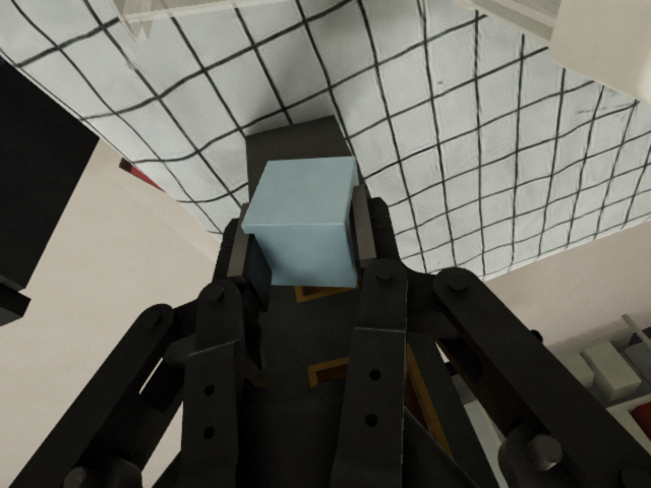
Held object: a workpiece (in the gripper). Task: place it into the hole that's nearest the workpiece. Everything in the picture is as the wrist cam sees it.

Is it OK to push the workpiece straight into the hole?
Not yet. Swing the workpiece's tail end 2 deg to the right, pivoting on its leading end. Turn it 20 deg anticlockwise, as seen from its tail end. Shift the workpiece 5.2 mm to the right and 19.9 mm away from the viewer. Then guide it straight in.
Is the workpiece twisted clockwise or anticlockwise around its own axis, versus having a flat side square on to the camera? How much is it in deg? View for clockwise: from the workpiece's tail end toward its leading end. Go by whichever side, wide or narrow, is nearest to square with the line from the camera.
clockwise, 22 deg
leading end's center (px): (319, 251)
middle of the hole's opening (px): (332, 258)
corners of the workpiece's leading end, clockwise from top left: (289, 222), (364, 220), (356, 288), (270, 285)
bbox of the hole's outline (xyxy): [292, 225, 377, 296]
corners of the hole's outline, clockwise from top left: (292, 241), (358, 225), (377, 278), (302, 296)
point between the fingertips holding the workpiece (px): (308, 222)
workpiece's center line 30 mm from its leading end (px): (304, 199)
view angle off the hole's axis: 41 deg
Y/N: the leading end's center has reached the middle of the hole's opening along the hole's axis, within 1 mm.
no
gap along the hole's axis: 29.1 mm
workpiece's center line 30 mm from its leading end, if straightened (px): (307, 197)
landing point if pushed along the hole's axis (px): (328, 291)
